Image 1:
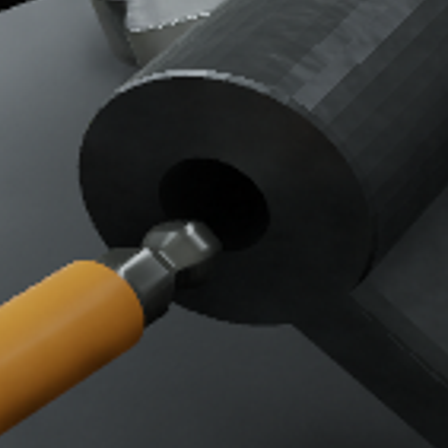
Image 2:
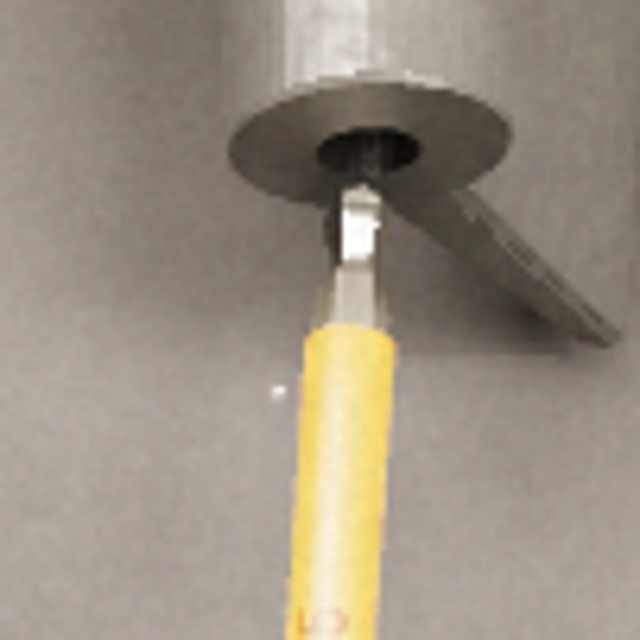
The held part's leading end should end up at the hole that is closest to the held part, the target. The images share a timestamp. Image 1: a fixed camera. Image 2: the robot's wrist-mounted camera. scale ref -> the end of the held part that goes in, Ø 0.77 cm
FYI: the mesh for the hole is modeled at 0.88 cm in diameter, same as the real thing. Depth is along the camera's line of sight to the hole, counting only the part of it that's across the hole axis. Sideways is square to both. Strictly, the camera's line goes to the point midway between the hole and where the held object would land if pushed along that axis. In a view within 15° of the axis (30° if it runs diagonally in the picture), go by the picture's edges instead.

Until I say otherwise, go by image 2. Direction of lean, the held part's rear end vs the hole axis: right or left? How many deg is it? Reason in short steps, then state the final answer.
Leading end at (360, 196)
30 mm back along its center line: (336, 564)
If it were straight, that would be at (358, 573)
The difference has a component of 21.8 px left
At about 11.24 px/mm, that's 21.8 / 11.24 = 1.9 mm
Its rear end leans asin(1.9 / 30) = 4° that way, so its leading end points right
So: left, 4°
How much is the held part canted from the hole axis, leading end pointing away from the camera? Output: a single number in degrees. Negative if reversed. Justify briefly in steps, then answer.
If it were straight, the held part would be seen about 70° from end-on
It's seen about 63° from end-on
Its rear end leans 70 - 63 = 7° closer to the camera, so its leading end points farther from the camera
So: +7
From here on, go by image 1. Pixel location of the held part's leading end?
(198, 243)
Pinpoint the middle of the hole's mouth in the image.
(212, 205)
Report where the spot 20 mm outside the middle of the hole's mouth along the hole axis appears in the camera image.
(71, 341)
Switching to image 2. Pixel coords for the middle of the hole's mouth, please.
(368, 152)
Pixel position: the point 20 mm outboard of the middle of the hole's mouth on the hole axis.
(366, 416)
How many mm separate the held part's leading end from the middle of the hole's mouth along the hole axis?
2.5 mm
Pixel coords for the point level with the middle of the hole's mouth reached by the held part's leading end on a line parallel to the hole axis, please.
(360, 163)
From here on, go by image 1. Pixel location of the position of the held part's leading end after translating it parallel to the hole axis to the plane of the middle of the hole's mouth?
(214, 227)
